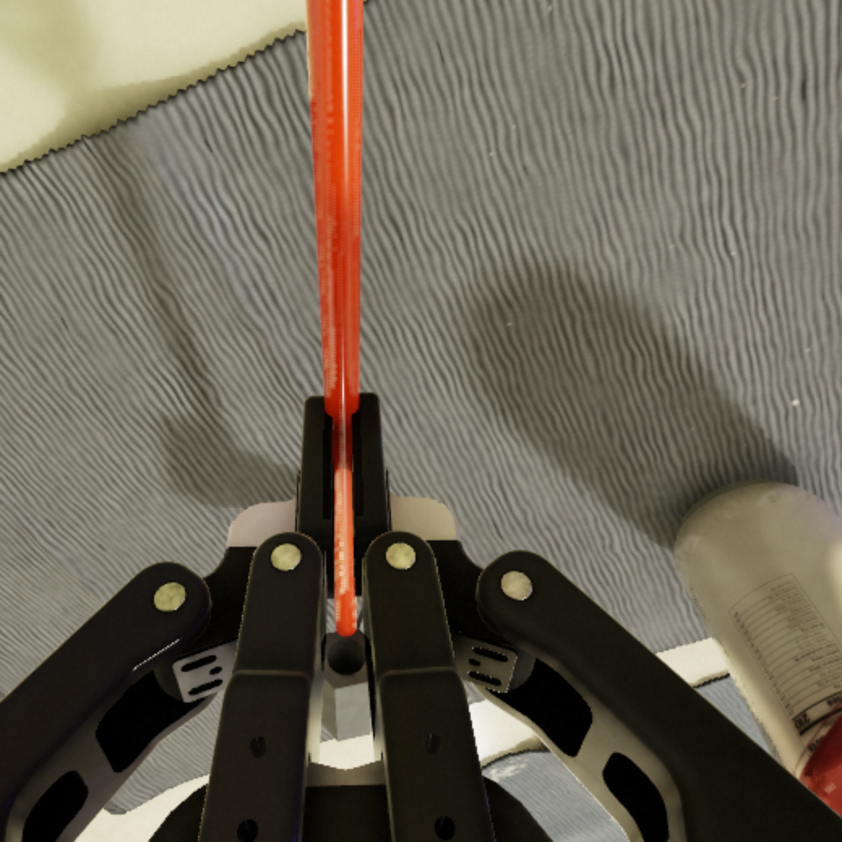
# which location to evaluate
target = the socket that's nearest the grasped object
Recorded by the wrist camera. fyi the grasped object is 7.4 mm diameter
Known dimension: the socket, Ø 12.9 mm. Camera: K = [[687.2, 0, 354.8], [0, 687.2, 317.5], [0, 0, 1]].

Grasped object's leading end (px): [345, 625]
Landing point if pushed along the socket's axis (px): [346, 631]
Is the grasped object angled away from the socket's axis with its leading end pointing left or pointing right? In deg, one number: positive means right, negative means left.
-0.3
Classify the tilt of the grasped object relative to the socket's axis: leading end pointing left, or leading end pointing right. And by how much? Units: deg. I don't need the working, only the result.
Left, 0.3°
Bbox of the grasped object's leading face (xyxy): [335, 614, 356, 636]
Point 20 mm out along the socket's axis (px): [345, 619]
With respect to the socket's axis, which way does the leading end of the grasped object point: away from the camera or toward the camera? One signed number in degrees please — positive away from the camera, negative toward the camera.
+14.6
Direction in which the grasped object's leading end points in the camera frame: [0.00, 0.70, 0.72]
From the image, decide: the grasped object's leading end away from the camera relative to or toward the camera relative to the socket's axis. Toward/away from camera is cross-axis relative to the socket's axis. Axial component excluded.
Away
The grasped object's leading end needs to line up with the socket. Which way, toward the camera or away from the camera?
Toward
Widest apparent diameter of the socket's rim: 39 px
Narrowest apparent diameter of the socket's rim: 36 px
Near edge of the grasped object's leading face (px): [346, 636]
